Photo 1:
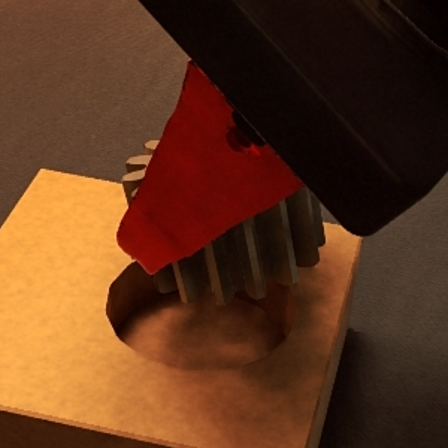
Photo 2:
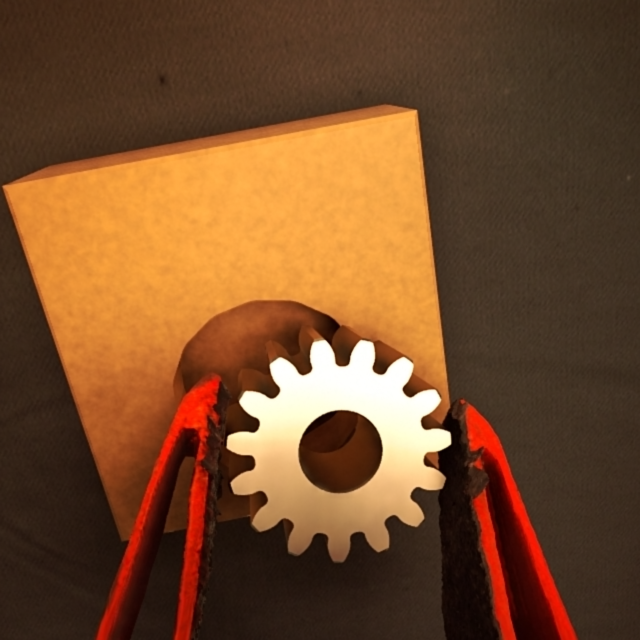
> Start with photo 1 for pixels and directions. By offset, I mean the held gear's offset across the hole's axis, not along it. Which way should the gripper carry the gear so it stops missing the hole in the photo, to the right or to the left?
It should carry it to the left.
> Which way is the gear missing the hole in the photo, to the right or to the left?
It's missing it to the right.
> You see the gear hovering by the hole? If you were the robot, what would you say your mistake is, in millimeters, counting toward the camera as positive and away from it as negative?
-9.0 mm
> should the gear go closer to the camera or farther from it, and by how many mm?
closer to the camera, 9.0 mm
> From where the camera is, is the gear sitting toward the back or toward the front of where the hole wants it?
back
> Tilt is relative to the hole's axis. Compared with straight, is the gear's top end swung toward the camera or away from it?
The top end is swung away from the camera.
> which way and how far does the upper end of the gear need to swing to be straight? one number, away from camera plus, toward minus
-7°
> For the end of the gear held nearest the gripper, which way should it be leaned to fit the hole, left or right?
right
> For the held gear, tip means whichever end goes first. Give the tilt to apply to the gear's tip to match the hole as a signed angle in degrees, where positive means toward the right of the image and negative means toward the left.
-13°
